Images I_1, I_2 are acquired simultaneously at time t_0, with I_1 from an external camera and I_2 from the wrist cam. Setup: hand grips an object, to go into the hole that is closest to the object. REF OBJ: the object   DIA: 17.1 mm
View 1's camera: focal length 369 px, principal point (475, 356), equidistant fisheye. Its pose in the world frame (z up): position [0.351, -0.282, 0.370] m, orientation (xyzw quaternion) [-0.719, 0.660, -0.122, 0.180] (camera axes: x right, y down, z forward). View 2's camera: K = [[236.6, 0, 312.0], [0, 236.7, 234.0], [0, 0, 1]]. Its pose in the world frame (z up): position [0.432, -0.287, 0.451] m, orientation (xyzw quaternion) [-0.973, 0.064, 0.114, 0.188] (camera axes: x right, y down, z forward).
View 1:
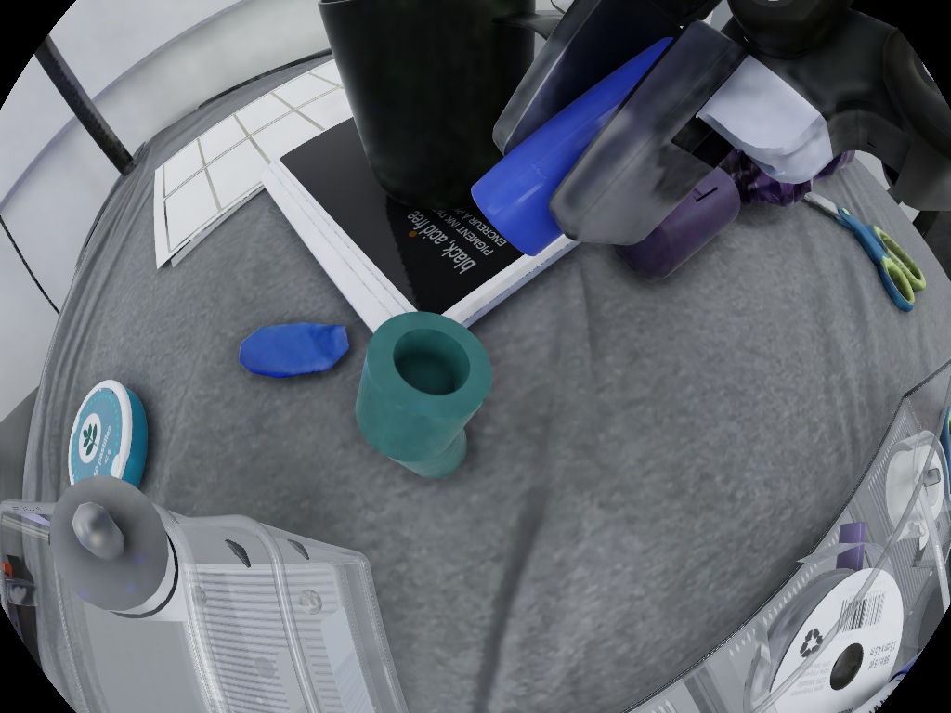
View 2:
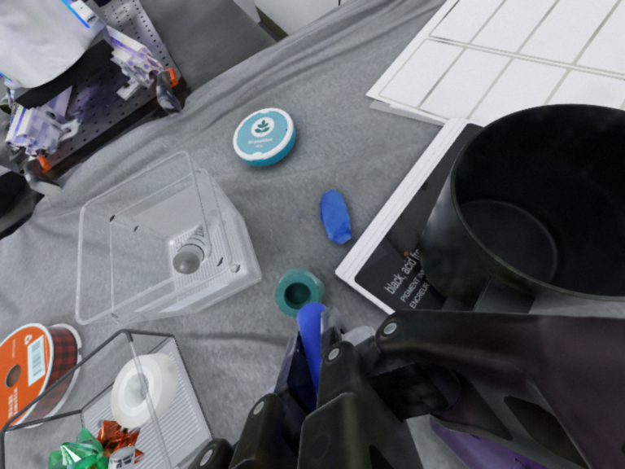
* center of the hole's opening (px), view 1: (432, 359)
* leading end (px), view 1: (504, 221)
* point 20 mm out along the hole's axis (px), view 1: (462, 299)
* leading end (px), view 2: (312, 315)
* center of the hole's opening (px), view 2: (297, 295)
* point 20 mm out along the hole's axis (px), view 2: (297, 305)
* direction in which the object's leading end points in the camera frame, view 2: [-0.22, -0.38, 0.90]
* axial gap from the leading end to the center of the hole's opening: 34.3 mm
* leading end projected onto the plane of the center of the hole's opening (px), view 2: (309, 297)
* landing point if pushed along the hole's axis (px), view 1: (445, 336)

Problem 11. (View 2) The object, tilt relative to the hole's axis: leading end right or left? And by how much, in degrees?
9 degrees left

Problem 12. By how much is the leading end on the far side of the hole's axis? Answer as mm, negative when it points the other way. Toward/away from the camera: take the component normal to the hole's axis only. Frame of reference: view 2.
1.7

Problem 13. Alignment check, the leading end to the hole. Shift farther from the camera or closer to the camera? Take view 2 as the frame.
closer

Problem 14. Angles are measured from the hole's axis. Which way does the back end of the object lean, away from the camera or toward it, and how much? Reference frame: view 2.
Away from the camera, 23 degrees.

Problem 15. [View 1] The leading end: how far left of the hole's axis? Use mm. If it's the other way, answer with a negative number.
-0.3

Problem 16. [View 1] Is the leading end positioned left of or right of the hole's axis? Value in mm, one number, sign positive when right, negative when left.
0.3
